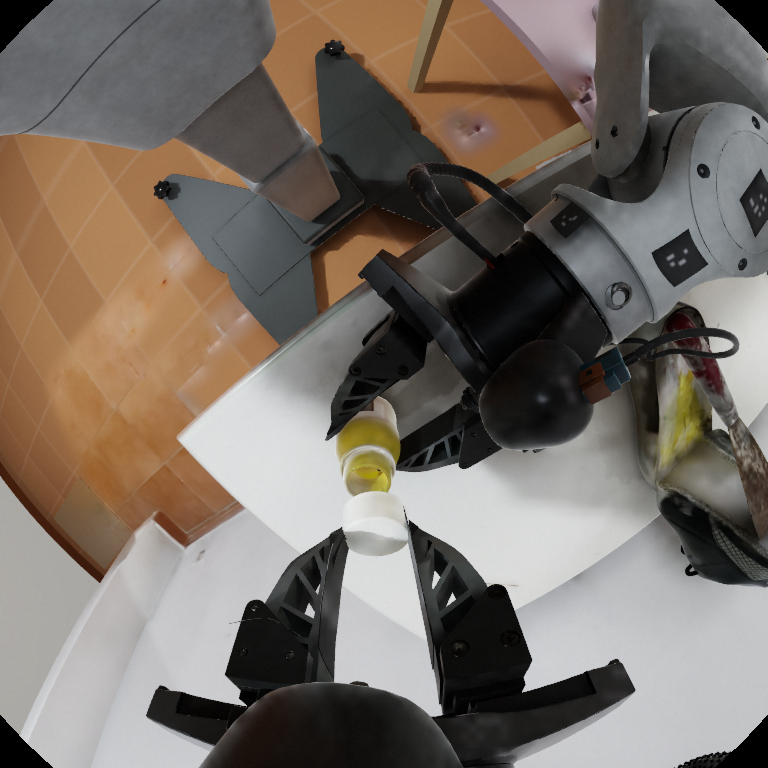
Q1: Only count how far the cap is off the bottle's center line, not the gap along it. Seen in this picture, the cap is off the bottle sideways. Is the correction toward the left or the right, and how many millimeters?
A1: Toward the left, 3 mm
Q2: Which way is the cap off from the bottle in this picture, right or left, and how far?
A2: Right, 3 mm
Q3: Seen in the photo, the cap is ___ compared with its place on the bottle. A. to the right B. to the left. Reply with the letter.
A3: A
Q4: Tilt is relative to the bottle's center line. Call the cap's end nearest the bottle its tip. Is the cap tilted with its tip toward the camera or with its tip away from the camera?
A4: It's tilted 8° with its tip toward the camera.
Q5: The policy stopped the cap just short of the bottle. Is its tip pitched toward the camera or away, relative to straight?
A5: Its tip is pitched toward the camera.
